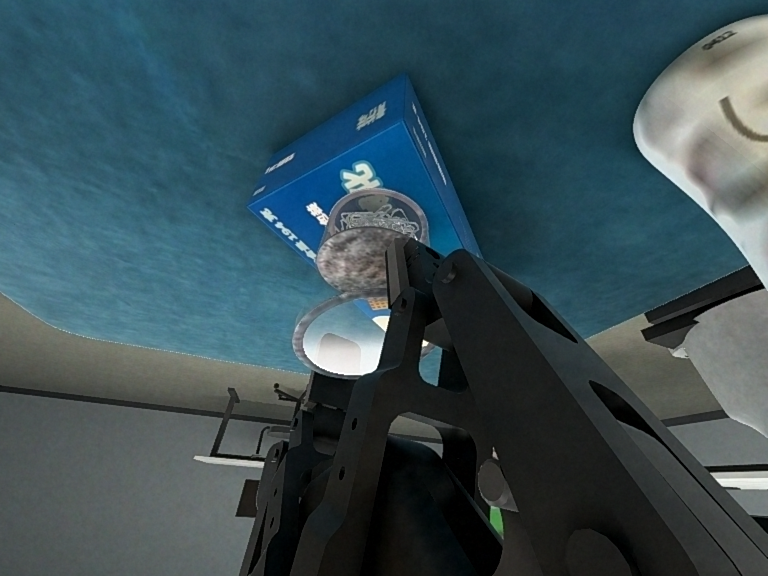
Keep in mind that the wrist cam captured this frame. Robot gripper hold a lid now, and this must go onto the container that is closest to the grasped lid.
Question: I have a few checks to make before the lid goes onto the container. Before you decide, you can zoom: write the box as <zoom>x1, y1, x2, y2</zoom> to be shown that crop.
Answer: <zoom>260, 150, 540, 430</zoom>
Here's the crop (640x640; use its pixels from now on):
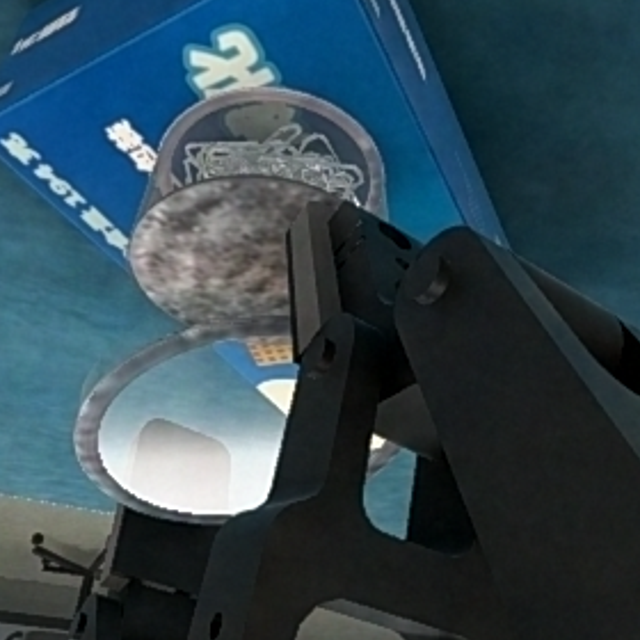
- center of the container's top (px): x=260, y=274
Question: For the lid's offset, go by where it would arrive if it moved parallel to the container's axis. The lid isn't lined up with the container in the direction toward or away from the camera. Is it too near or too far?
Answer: Too near
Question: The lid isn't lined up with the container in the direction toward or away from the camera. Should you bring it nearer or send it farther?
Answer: Farther
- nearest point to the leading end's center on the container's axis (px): x=244, y=421
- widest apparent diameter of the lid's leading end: 331 px
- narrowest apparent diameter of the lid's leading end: 202 px
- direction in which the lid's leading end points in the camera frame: [-0.15, -0.70, 0.70]
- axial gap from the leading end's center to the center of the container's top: 35.5 mm
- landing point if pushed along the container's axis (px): x=264, y=264
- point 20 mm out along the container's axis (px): x=252, y=351
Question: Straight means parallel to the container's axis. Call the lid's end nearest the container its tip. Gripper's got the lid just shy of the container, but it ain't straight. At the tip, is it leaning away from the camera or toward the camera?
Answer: Away
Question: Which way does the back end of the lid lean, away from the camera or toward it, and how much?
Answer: Toward the camera, 11 degrees.
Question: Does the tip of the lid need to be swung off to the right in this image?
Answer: Yes.
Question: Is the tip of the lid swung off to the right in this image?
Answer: No.
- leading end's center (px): x=248, y=412
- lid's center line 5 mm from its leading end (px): x=251, y=434
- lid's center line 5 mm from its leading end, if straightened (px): x=245, y=437
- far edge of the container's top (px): x=252, y=345
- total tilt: 15°
